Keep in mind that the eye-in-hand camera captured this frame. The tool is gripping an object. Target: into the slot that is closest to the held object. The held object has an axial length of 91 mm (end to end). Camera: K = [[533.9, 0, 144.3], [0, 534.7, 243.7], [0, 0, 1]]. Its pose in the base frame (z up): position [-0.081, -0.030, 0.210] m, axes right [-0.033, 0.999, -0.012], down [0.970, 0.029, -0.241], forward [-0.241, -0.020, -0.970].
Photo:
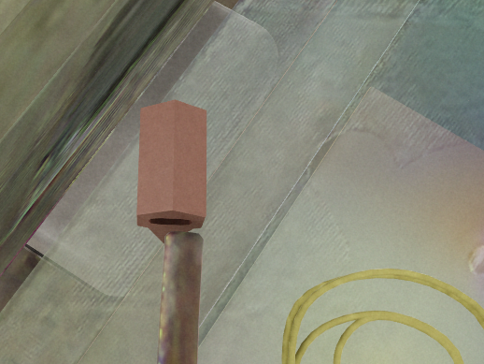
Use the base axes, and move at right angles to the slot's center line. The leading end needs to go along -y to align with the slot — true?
yes
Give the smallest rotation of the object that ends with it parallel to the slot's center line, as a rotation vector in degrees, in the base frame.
[0, -3, 1]
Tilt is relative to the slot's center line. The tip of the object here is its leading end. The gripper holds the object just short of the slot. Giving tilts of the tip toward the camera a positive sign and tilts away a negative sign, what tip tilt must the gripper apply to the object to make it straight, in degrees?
-3°
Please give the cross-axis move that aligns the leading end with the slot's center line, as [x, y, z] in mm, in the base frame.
[0.0, -4.6, -1.8]
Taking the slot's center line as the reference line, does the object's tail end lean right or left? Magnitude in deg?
left, 1 deg
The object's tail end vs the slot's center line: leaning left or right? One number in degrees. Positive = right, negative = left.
-1
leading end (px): [183, 232]
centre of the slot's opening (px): [170, 221]
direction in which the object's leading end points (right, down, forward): [0.04, -0.98, 0.20]
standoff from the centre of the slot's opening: 4 mm
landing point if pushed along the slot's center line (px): [184, 220]
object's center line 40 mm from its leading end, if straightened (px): [181, 354]
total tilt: 3 deg
